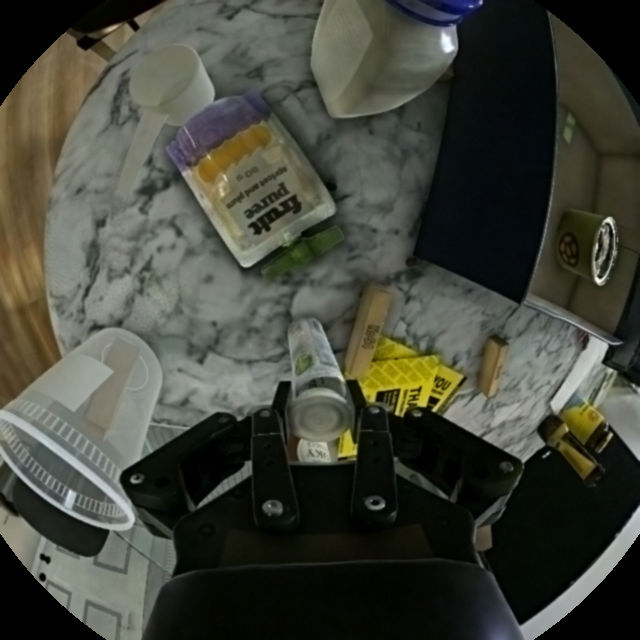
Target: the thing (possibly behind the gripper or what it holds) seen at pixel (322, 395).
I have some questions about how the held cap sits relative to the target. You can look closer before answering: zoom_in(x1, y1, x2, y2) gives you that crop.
zoom_in(260, 350, 380, 470)
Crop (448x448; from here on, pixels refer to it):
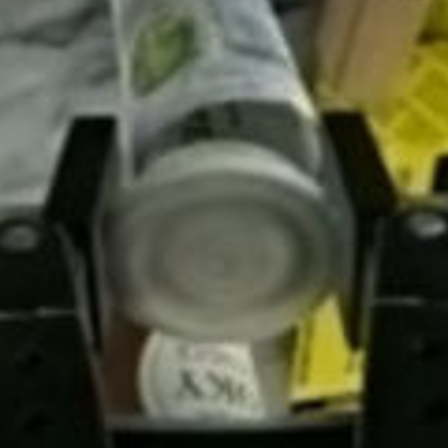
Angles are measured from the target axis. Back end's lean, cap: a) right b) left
b
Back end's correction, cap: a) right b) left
a
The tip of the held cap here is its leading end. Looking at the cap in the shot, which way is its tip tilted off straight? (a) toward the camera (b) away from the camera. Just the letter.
b
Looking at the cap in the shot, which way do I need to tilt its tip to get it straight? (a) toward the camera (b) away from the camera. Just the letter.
a
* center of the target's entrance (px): (233, 171)
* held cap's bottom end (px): (220, 214)
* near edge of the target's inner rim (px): (216, 101)
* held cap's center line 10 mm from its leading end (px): (222, 260)
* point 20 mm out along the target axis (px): (258, 263)
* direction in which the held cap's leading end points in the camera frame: [-0.03, -0.38, 0.93]
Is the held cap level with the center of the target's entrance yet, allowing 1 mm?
no
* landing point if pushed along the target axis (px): (211, 177)
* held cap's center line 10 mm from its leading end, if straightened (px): (232, 262)
